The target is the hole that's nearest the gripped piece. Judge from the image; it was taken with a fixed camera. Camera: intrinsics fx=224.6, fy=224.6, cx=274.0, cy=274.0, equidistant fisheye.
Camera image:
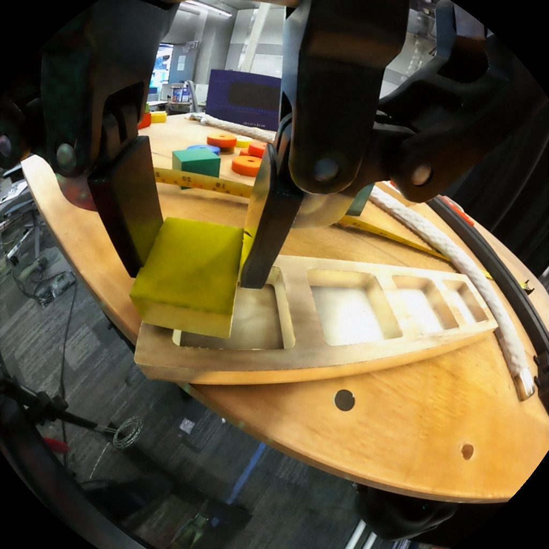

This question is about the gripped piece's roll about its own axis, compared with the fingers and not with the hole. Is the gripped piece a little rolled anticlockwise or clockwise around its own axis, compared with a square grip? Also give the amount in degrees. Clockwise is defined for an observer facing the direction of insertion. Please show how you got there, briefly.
Across its leading end, its midline runs from [157, 281] to [235, 294]
Square in the fingers, that would run from [156, 284] to [236, 291]
So it's rolled about 6° clockwise
Answer: clockwise, 6 deg
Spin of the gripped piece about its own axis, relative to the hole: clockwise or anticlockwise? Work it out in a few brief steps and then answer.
Across its leading end, its midline runs from [157, 281] to [235, 294]
Matched to the hole, that would run from [156, 285] to [236, 290]
So it's rolled about 7° clockwise
Answer: clockwise
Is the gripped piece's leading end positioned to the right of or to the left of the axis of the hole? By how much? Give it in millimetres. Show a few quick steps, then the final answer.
Leading end at [195, 288], hole at [234, 300]
Gap along the axis ≈ 4.6 mm
Pushed straight in, it lands at [196, 296]
Its miss has a component of 38.5 px to the left
Scale that way ≈ 2.8 px/mm
Offset = 38.5 / 2.8 = 13.8 mm
Answer: left, 13.8 mm
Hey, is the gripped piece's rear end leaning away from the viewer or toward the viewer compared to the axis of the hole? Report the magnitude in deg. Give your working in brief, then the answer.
Leading end at [195, 288]
10 mm back along its center line: [193, 270]
If it were straight, that would be at [193, 267]
The difference has a component of 2.8 px toward the viewer
At about 2.35 px/mm, that's 2.8 / 2.35 = 1.2 mm
Its rear end leans asin(1.2 / 10) = 7° that way, so its leading end points away from the viewer
Answer: toward, 7 deg
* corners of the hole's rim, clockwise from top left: [187, 259], [280, 266], [296, 349], [171, 346]
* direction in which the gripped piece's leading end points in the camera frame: [-0.22, 0.60, 0.77]
